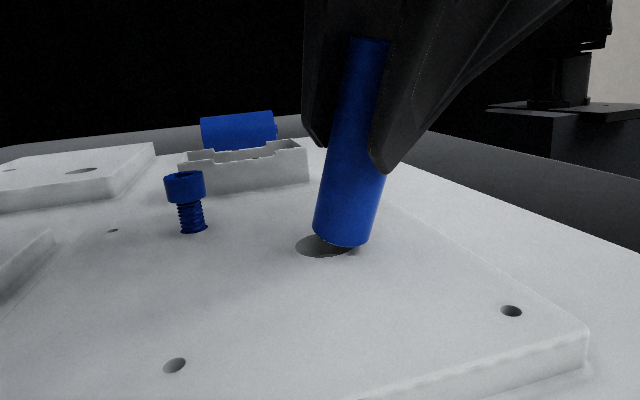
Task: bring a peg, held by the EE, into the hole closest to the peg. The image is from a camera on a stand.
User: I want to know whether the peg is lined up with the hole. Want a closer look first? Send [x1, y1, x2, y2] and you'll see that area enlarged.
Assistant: [210, 0, 550, 340]
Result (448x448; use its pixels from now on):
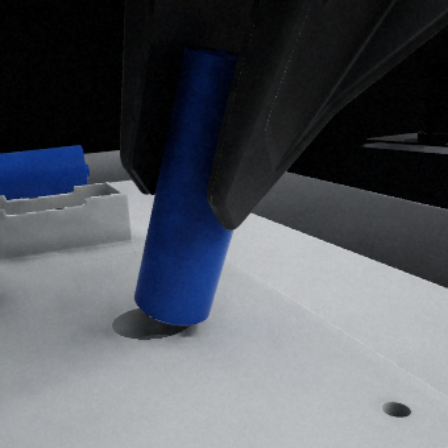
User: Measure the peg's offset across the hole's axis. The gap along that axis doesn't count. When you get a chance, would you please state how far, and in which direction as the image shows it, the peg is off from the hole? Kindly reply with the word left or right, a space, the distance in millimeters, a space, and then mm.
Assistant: right 4 mm
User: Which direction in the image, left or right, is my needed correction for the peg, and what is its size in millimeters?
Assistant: Left, 4 mm
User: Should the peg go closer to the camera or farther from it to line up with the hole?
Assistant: Farther
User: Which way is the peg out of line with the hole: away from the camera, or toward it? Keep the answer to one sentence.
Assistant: It is out of line toward the camera.
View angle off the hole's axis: 66°
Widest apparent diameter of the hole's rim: 79 px
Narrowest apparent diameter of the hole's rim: 32 px
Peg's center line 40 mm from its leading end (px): (219, 109)
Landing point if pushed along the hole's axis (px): (173, 324)
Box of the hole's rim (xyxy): [112, 305, 192, 338]
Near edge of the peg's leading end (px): (172, 326)
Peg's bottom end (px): (171, 304)
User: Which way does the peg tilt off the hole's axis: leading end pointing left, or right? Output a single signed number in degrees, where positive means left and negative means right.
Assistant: +16
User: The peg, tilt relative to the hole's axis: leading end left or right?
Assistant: Left
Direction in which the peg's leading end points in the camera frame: [-0.18, 0.88, 0.44]
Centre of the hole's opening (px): (151, 320)
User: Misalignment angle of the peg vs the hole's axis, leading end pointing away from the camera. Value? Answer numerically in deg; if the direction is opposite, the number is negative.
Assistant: +10
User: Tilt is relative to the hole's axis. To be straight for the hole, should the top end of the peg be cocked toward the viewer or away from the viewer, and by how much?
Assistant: Away from the viewer, 10°
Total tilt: 18°
